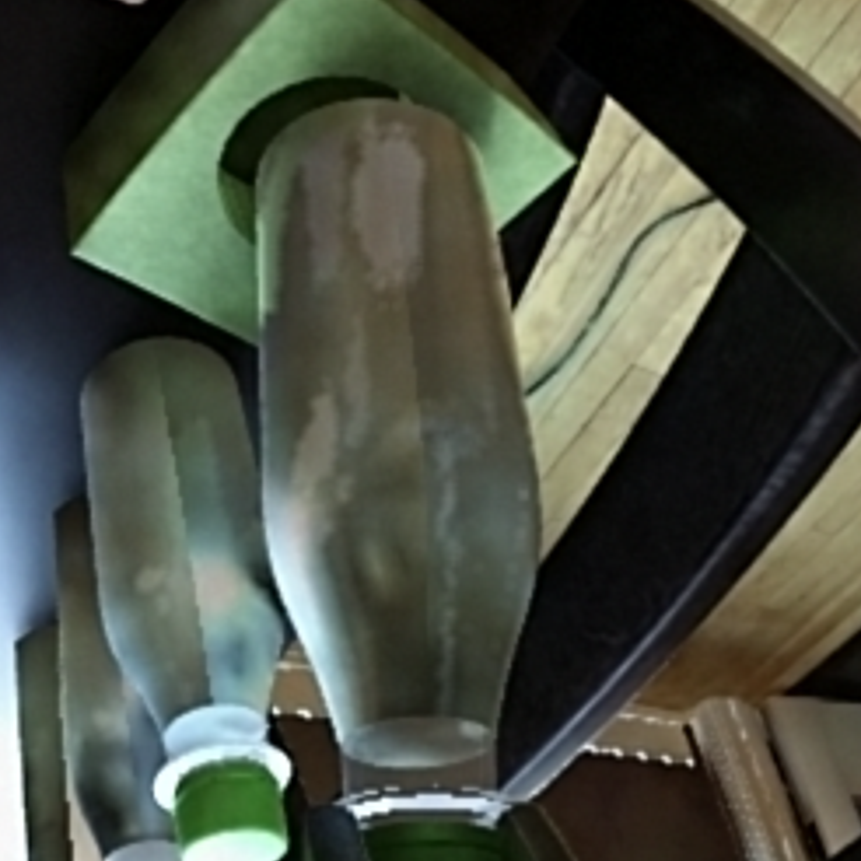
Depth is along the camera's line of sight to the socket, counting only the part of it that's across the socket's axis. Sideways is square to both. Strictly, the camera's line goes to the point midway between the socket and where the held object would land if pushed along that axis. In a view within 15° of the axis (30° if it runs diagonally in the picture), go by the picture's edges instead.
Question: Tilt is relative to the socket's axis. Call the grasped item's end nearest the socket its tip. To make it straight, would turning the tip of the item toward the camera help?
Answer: No

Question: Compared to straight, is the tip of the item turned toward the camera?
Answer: Yes

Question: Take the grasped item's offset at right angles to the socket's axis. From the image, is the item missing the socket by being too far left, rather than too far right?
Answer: No

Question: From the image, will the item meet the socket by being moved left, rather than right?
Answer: Yes

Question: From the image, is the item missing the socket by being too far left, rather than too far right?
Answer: No

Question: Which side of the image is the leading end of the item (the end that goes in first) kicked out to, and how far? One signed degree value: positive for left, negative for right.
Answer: -13.1°

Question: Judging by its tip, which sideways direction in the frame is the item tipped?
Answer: Right
